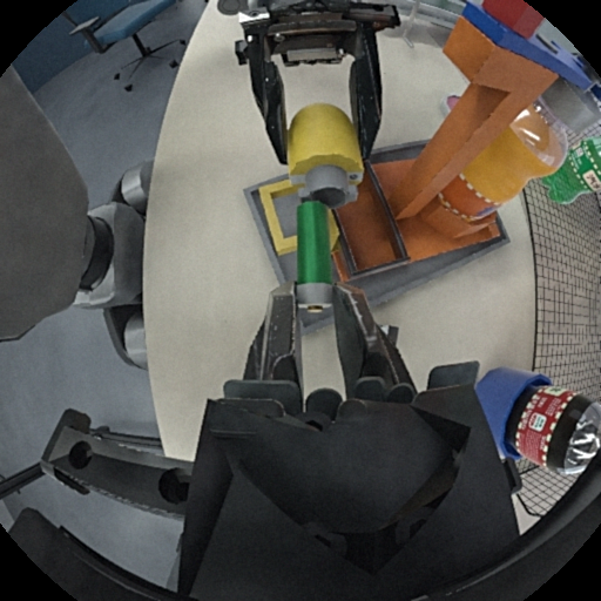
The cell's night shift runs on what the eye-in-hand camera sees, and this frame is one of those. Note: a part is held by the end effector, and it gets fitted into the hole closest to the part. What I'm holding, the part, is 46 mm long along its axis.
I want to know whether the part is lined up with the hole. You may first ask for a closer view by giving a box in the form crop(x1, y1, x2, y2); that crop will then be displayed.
crop(230, 150, 390, 310)
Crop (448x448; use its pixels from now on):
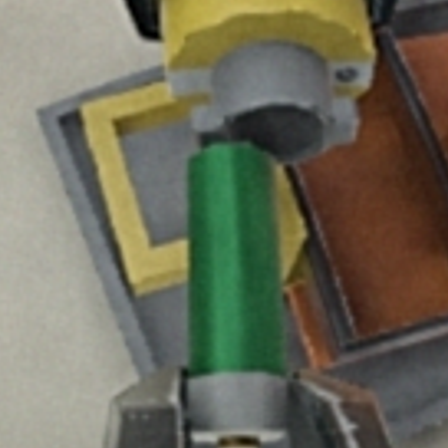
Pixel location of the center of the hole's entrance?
[275, 136]
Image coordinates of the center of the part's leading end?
[230, 162]
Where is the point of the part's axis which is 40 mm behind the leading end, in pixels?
[237, 410]
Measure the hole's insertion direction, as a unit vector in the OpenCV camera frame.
[-0.03, -0.99, 0.16]
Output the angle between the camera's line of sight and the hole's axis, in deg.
59°
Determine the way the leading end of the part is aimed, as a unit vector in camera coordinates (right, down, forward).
[-0.02, -0.99, 0.14]
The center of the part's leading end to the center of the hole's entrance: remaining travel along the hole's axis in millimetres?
3.0 mm
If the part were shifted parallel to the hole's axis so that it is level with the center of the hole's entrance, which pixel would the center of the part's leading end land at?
[229, 147]
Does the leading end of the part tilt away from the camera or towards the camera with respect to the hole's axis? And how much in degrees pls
towards, 1°
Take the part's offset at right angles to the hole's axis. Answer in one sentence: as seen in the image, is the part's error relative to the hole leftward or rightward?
Its error is leftward.
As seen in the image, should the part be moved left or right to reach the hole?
Right
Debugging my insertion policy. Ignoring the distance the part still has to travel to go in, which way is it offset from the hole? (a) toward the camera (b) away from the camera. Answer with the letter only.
b
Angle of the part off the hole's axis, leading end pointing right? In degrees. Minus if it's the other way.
1
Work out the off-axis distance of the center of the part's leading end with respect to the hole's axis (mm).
7.9 mm
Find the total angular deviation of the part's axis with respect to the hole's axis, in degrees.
2°
